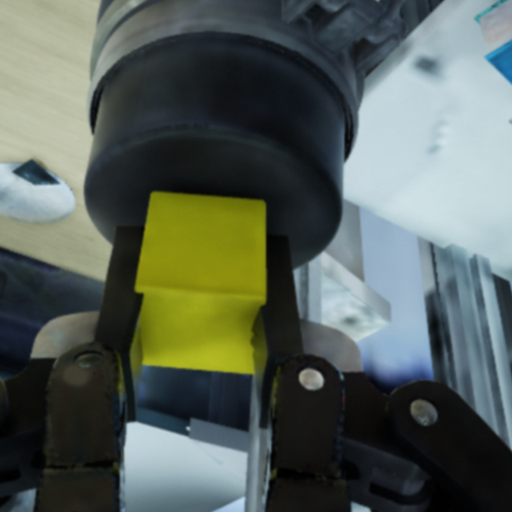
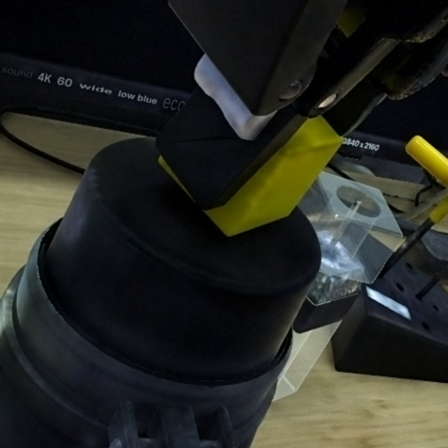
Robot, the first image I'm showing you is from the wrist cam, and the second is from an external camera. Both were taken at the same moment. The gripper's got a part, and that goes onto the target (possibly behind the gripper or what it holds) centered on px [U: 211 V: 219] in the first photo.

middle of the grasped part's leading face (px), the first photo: (207, 234)
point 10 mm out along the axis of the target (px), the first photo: (207, 253)
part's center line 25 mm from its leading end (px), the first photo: (199, 320)
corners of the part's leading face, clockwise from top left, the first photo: (151, 189), (266, 196), (259, 275), (154, 268)
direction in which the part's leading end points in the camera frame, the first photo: [0.07, -0.62, 0.78]
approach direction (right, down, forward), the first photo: [0.08, -0.72, 0.69]
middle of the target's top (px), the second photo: (214, 204)
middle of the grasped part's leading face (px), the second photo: (224, 190)
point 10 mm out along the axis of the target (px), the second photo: (230, 173)
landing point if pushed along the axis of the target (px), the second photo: (217, 205)
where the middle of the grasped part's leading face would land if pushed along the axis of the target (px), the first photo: (209, 217)
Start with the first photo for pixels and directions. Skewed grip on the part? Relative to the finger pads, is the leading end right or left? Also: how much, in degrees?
right, 3°
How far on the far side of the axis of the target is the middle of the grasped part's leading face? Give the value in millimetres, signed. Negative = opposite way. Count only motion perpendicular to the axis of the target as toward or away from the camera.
-1
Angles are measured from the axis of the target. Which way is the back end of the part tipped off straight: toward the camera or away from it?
The back end is tipped toward the camera.
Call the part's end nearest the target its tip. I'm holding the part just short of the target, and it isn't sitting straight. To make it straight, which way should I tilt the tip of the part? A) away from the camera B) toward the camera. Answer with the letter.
B
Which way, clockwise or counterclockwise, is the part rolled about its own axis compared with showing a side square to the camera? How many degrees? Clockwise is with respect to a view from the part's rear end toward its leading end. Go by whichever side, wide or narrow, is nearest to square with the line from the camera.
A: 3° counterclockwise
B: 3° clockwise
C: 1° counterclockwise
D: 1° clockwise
A
